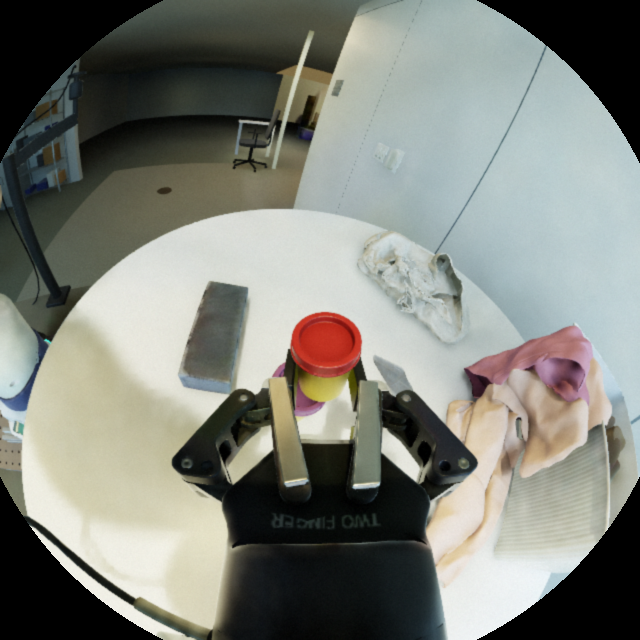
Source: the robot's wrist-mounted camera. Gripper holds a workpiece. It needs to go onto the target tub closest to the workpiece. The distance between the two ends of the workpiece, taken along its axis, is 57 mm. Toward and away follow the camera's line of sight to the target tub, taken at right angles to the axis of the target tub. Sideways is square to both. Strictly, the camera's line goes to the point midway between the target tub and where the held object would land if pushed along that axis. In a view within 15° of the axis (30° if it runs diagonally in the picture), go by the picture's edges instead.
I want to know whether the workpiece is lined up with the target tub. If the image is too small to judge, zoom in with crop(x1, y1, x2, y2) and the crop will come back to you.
crop(240, 320, 410, 490)
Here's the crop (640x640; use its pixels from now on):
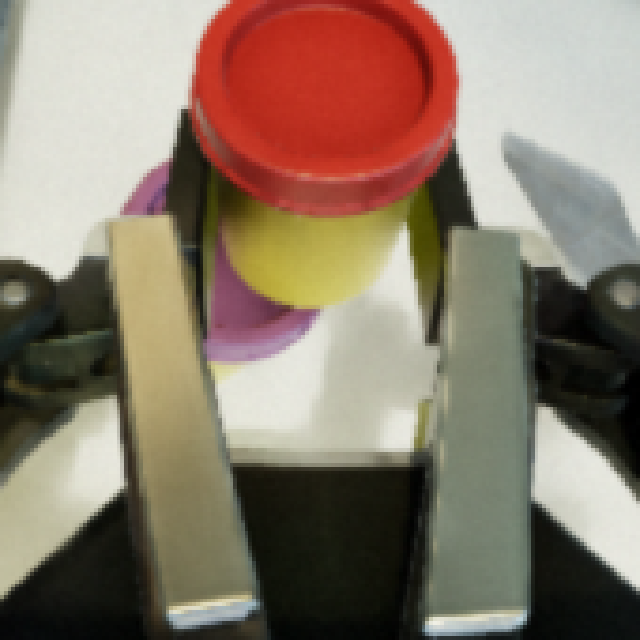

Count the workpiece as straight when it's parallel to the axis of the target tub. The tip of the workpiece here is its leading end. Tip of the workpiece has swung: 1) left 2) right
2

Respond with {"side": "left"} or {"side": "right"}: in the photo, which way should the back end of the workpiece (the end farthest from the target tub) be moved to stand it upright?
{"side": "right"}

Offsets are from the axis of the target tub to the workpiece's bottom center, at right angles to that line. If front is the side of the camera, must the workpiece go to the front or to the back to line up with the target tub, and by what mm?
To the front, 7.3 mm.

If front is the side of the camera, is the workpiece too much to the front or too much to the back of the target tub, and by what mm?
Too much to the back, 7.3 mm.

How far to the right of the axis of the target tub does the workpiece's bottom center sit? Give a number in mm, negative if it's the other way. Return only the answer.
12.5

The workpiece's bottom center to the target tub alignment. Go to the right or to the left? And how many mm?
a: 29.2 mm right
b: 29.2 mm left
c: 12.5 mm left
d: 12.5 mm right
c
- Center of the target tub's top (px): (232, 241)
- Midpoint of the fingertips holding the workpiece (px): (316, 152)
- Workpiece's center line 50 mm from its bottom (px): (324, 90)
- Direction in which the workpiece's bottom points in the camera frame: [-0.04, 0.66, 0.75]
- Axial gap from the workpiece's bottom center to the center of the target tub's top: 8.3 mm
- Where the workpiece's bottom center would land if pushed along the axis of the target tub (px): (298, 246)
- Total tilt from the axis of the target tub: 14°
